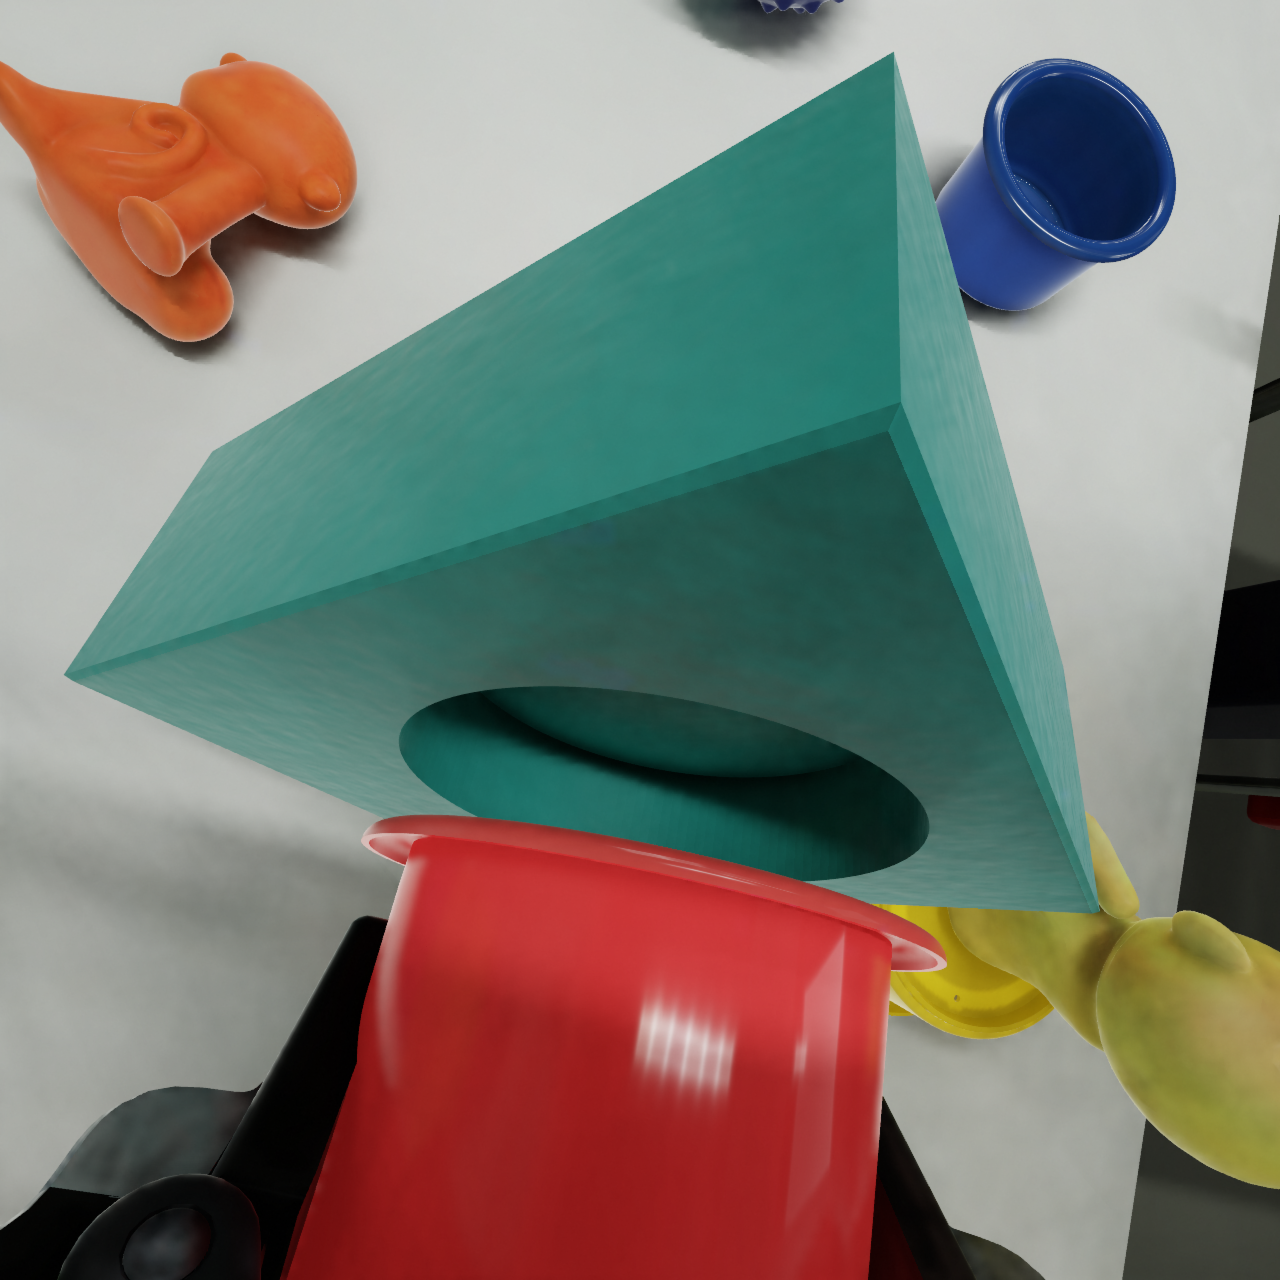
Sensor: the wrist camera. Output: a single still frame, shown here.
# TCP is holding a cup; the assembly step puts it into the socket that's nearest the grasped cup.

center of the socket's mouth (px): [653, 809]
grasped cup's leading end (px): [647, 888]
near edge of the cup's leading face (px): [656, 838]
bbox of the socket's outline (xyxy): [400, 686, 929, 881]
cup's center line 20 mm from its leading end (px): [613, 1066]
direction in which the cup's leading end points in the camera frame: [0.20, -0.88, 0.43]
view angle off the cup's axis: 83°
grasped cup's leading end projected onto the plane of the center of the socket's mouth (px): [662, 795]
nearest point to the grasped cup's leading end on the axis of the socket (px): [639, 898]
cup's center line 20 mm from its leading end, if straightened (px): [618, 1068]
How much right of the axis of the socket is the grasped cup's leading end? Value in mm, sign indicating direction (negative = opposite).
0.9
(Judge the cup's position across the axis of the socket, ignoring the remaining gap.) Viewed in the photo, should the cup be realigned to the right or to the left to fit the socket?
Left
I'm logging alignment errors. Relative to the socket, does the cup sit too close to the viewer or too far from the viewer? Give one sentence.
It sits too close to the viewer.
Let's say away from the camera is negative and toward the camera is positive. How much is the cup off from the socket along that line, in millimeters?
+7.0 mm
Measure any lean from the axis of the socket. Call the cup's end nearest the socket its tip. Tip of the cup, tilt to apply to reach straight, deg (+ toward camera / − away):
-5°
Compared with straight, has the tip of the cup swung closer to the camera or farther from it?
closer
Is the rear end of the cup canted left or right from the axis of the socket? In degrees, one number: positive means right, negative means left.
-2
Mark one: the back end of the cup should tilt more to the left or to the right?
right
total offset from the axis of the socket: 7.0 mm
